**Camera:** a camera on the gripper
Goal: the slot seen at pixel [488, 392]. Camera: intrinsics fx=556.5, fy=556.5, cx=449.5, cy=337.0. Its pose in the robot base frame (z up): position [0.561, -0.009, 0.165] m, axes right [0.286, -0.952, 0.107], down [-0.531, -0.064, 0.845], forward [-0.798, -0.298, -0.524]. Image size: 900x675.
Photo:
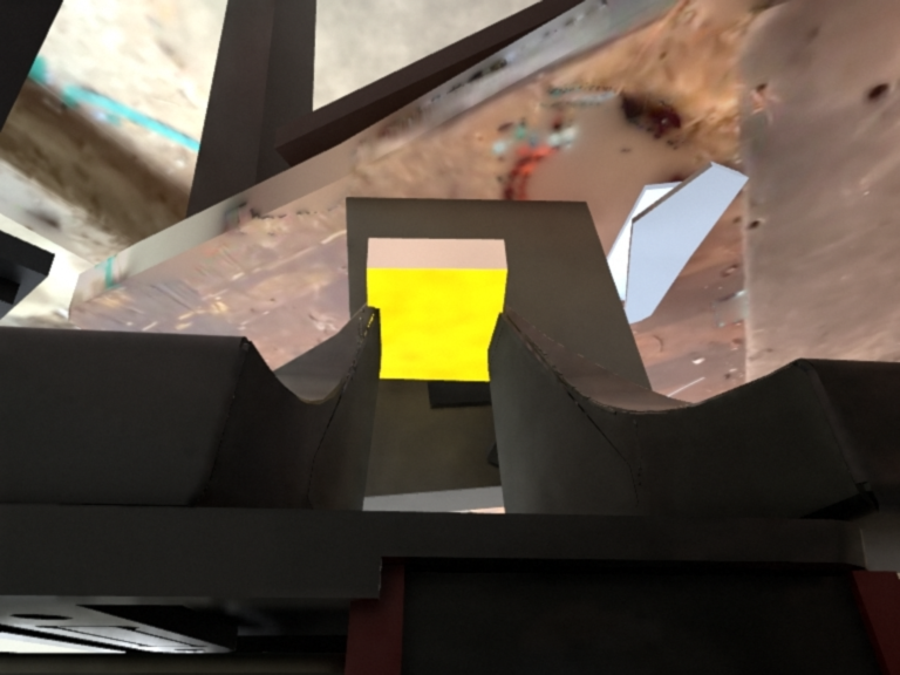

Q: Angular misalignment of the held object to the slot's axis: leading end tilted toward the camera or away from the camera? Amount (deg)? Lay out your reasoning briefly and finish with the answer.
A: If it were straight, the held object would be seen about 30° from end-on
It's seen about 30° from end-on
Its rear end leans 30 - 30 = 0°
=> 0 deg
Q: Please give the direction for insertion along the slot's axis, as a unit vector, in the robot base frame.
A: [-0.99, -0.15, 0.00]
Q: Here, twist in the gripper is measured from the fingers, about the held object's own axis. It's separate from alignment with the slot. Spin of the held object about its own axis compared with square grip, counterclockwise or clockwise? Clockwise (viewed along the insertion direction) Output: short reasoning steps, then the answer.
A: Across its leading end, its midline runs from (370, 364) to (493, 368)
Square in the fingers, that would run from (370, 363) to (493, 370)
So it's rolled about 2° counterclockwise
=> Counterclockwise
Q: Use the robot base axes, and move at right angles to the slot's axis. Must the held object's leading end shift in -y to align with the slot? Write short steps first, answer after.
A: Move right ≈ 19.1 mm, along [0.14, -0.91, 0.39]
Move away from the camera ≈ 2.8 mm, along [0.06, -0.39, -0.92]
y: 19.1 × -0.91 + 2.8 × -0.39 = -18.5 mm
=> Yes
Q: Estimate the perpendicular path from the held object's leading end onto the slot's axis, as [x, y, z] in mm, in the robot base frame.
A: [2.8, -18.5, 4.9]
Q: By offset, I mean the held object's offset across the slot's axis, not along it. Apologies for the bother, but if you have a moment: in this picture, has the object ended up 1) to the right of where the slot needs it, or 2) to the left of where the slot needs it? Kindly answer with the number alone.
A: 2
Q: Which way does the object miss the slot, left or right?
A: left
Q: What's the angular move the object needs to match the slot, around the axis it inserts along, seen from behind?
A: 5 degrees counterclockwise
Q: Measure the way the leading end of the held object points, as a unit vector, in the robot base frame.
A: [-0.99, -0.16, 0.00]
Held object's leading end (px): (432, 366)
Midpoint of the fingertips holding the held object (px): (437, 295)
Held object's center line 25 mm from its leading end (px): (441, 320)
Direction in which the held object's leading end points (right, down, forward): [-0.13, 0.53, 0.84]
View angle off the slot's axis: 30 deg
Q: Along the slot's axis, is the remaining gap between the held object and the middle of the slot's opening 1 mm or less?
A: No
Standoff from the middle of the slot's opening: 8.8 mm
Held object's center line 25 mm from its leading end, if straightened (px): (443, 320)
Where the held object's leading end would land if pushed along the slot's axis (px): (429, 380)
